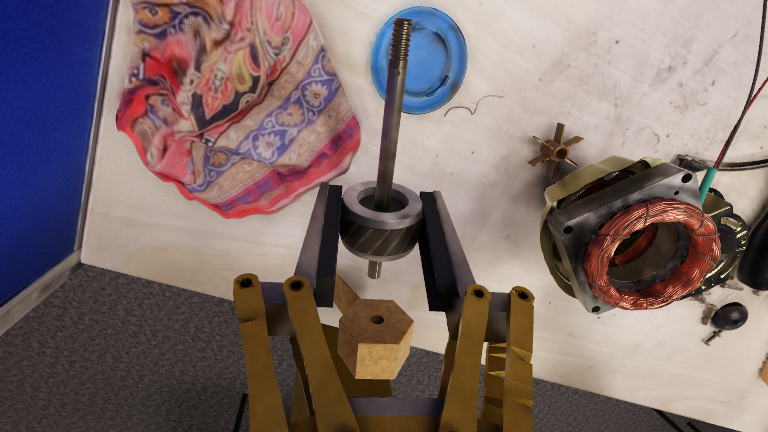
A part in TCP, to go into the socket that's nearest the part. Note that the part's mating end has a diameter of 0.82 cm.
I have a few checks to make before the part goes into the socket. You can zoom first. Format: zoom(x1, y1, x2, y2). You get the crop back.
zoom(290, 200, 440, 350)
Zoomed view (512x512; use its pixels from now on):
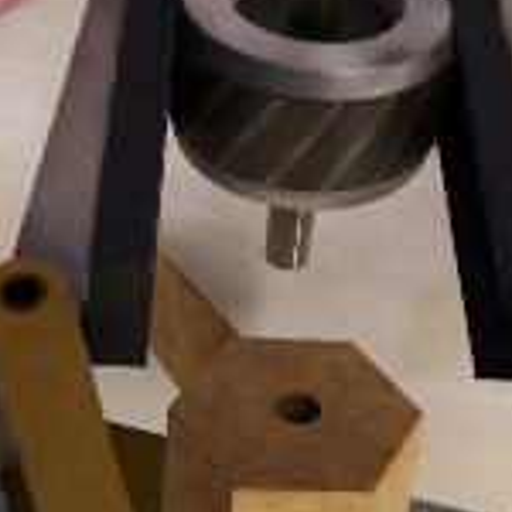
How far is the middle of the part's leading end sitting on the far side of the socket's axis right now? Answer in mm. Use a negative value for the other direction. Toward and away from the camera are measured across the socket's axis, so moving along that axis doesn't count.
-0.9
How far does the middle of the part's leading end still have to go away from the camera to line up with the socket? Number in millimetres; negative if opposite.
0.9
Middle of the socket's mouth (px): (298,408)
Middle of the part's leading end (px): (286,257)
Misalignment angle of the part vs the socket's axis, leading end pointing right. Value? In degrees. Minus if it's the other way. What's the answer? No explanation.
-1
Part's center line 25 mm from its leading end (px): (299,146)
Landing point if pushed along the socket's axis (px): (271,409)
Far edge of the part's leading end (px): (288,242)
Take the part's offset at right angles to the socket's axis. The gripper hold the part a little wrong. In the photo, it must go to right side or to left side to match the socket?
Right side
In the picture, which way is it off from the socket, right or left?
left
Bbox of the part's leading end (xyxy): [263, 242, 309, 273]
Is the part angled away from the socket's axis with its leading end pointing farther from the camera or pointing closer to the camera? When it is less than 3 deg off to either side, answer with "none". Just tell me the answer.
Farther
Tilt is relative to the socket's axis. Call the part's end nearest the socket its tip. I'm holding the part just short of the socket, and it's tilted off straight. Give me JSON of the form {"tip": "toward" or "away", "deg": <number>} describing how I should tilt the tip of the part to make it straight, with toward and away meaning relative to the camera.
{"tip": "toward", "deg": 7}
